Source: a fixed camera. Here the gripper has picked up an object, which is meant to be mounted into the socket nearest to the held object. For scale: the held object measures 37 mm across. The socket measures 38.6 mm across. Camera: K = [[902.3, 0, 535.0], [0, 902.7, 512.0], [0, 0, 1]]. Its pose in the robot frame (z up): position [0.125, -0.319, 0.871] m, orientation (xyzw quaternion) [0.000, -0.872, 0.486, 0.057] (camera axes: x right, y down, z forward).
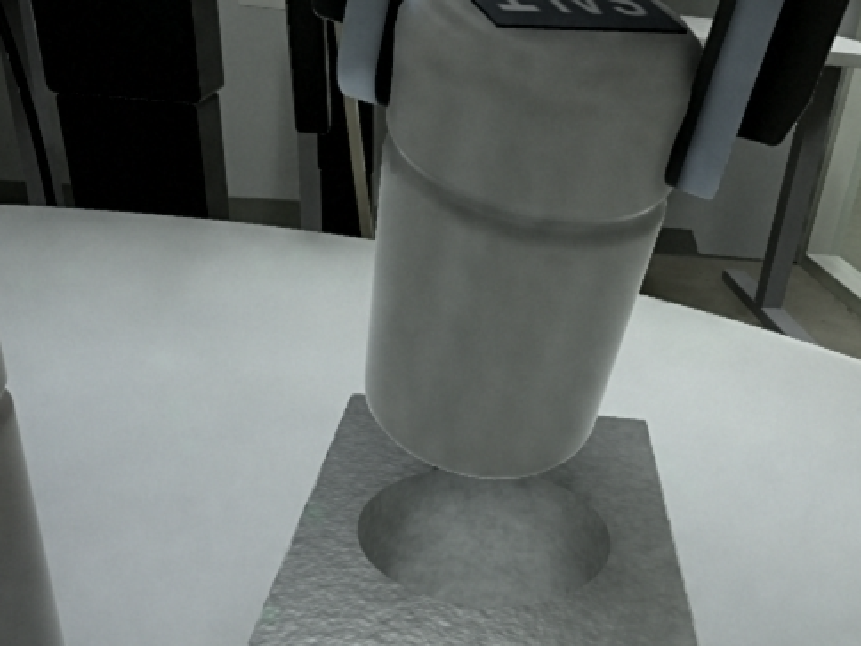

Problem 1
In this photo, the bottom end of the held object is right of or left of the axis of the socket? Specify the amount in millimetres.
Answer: 2 mm left

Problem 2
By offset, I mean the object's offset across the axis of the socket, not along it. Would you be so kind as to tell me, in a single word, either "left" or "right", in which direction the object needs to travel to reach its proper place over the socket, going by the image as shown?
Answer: right

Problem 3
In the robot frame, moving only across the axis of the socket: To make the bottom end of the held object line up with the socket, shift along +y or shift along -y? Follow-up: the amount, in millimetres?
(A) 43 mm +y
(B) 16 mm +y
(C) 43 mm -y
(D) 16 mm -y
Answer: B

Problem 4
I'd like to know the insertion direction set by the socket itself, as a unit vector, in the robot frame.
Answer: [0.00, 0.00, -1.00]

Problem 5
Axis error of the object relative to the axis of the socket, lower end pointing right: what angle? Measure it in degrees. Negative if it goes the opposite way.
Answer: -6

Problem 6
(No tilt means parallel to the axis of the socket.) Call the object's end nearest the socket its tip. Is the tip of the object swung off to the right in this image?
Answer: No.

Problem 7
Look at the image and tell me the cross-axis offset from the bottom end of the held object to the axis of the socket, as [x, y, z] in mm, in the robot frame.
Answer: [-1.7, 16.3, 0.0]

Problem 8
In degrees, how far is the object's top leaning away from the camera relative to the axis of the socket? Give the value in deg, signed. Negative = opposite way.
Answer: -15

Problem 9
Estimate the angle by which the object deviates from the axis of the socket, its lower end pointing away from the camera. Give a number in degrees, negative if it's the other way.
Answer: 15

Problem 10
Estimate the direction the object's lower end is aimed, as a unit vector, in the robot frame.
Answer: [0.09, -0.27, -0.96]

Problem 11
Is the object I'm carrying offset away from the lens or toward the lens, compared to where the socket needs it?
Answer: It's offset away from the lens.

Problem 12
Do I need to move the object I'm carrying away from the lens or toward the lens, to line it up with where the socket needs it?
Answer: I need to move it toward the lens.
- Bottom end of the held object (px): [479, 403]
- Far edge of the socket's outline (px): [489, 468]
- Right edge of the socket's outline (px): [610, 538]
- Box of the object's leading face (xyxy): [365, 334, 588, 485]
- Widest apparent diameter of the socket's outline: 254 px
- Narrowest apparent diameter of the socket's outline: 138 px
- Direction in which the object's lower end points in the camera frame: [-0.20, 0.67, 0.72]
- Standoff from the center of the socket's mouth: 13 mm
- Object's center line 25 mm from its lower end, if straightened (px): [491, 247]
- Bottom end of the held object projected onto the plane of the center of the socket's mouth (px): [474, 475]
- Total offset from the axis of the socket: 16 mm
